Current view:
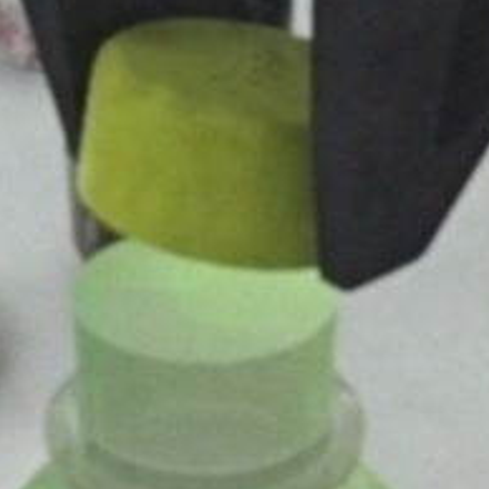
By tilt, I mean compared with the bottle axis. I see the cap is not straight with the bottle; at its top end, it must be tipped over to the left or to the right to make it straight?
It must be tipped to the left.

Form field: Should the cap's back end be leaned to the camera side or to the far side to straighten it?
The back end should be leaned 3° to the camera side.

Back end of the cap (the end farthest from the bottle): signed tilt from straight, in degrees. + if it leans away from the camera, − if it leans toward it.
3°

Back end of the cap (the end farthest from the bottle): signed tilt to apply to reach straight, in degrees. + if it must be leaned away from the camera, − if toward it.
-3°

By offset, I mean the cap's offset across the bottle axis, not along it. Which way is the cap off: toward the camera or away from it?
Away from the camera, 8 mm.

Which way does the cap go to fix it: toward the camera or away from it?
Toward the camera, 8 mm.

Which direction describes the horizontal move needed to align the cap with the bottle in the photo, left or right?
Left

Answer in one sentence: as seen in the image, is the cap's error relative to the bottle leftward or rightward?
Its error is rightward.
